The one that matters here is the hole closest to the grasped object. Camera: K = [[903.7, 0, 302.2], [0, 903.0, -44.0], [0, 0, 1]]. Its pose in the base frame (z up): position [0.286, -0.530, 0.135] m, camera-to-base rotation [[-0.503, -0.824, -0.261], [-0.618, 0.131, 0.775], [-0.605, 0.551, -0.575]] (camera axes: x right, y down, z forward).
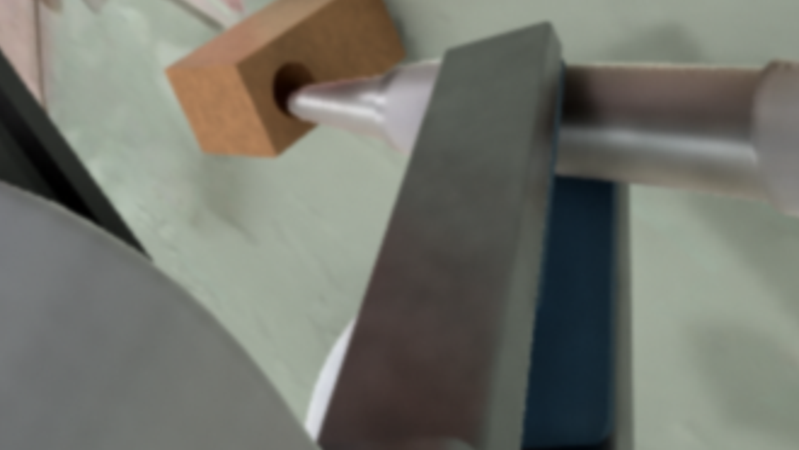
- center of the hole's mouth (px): (294, 89)
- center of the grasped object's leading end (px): (295, 103)
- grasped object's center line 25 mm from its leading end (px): (369, 108)
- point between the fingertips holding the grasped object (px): (537, 119)
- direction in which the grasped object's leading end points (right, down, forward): [-0.63, 0.08, 0.77]
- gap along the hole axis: 1.2 mm
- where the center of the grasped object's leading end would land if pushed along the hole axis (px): (292, 103)

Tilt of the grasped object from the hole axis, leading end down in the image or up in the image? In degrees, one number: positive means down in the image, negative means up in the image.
-3.0

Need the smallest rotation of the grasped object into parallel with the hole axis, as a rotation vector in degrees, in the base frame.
[1, 0, 3]

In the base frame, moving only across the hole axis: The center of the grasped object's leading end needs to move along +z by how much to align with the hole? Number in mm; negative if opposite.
-2.4

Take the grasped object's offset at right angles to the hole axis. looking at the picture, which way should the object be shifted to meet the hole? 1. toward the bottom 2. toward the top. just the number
2

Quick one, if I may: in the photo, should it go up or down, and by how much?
Up, 3.0 mm

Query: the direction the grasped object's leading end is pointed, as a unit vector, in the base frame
[0.05, 1.00, -0.02]

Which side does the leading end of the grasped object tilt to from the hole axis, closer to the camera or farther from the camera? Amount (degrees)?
0.7° closer

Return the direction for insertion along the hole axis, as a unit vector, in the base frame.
[0.00, 1.00, 0.00]
